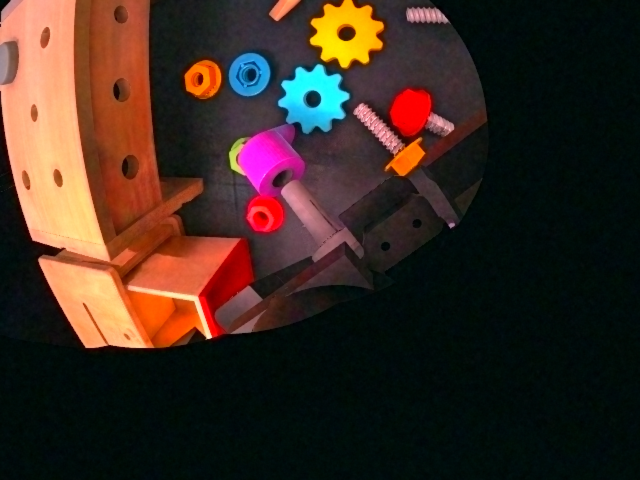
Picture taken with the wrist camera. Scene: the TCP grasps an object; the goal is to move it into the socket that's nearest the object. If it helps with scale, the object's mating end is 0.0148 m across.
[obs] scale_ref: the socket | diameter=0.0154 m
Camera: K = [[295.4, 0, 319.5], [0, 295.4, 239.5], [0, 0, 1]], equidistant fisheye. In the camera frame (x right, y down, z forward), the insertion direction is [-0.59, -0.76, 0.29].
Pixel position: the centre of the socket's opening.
(282, 178)
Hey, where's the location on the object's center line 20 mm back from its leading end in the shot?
(308, 210)
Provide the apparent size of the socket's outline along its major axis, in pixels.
24
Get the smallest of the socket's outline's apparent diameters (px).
12
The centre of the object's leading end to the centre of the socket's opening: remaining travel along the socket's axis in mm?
7.2 mm
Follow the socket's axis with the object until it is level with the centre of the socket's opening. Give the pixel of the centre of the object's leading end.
(283, 179)
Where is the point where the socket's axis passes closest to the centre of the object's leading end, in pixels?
(288, 186)
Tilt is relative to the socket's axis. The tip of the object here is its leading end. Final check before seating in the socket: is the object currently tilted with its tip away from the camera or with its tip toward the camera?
It is tilted with its tip 5° toward the camera.
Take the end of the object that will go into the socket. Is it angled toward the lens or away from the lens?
Toward the lens
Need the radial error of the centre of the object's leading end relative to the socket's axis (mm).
1.9
